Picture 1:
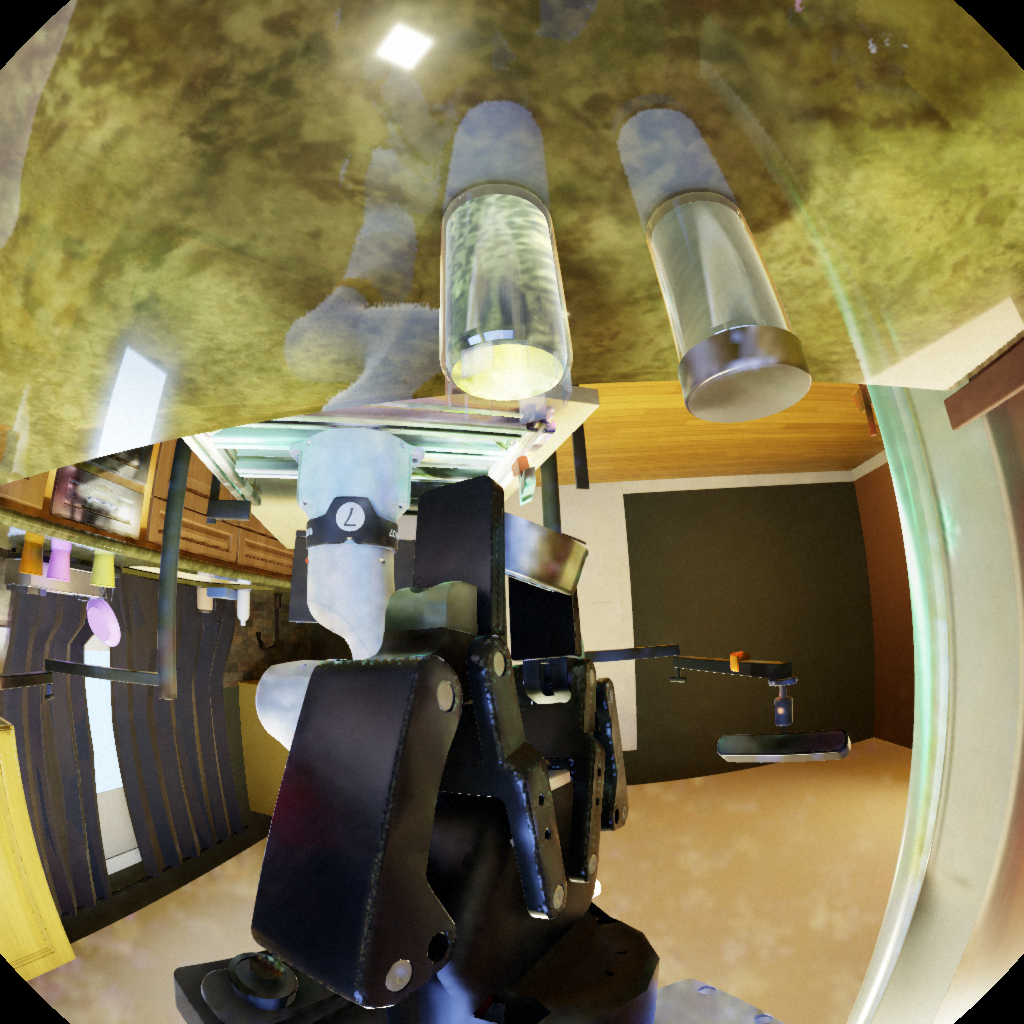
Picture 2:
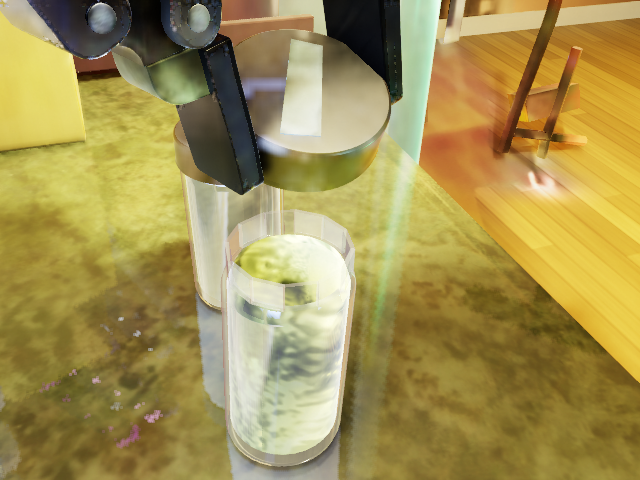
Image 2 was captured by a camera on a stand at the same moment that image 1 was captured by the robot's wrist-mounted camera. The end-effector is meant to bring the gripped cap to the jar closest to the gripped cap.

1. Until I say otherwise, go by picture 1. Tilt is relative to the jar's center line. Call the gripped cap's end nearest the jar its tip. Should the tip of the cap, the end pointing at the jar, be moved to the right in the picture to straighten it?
No

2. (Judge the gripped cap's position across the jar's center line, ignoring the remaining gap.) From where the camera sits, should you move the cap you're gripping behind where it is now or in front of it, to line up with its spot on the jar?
In front

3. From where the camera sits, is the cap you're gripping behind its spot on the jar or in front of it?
Behind

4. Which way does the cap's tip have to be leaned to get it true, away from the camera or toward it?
Away

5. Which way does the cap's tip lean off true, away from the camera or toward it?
Toward
